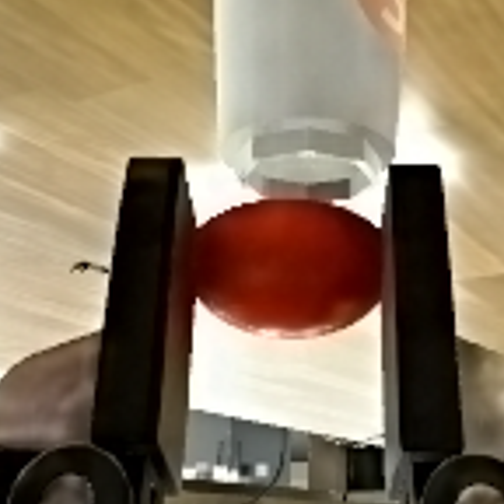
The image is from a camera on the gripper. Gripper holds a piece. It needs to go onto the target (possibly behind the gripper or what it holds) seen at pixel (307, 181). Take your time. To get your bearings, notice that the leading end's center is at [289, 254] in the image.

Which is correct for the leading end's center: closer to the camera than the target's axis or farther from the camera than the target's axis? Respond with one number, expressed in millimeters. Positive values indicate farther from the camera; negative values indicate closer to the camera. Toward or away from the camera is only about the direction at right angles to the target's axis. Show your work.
Leading end at [289, 254], target at [307, 181]
Gap along the axis ≈ 15.1 mm
Pushed straight on, it lands at [291, 159]
Its miss has a component of 22.6 px closer to the camera
Scale that way ≈ 2.52 px/mm
Offset = 22.6 / 2.52 = 9.0 mm
Answer: -9.0

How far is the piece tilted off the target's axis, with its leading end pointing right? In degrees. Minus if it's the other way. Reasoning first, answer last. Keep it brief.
Leading end at [289, 254]
10 mm back along its center line: [288, 316]
If it were straight, that would be at [288, 322]
The difference has a component of 0.2 px right
At about 7.18 px/mm, that's 0.2 / 7.18 = 0.0 mm
Its back end leans asin(0.0 / 10) = 0° that way
Answer: 0

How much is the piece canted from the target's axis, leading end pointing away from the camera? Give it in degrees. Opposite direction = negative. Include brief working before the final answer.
If it were straight, the piece would be seen about 73° from end-on
It's seen about 58° from end-on
Its back end leans 73 - 58 = 15° closer to the camera, so its leading end points farther from the camera
Answer: 15
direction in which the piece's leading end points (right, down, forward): [0.01, -0.83, 0.56]
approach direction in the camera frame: [0.02, -0.94, 0.34]
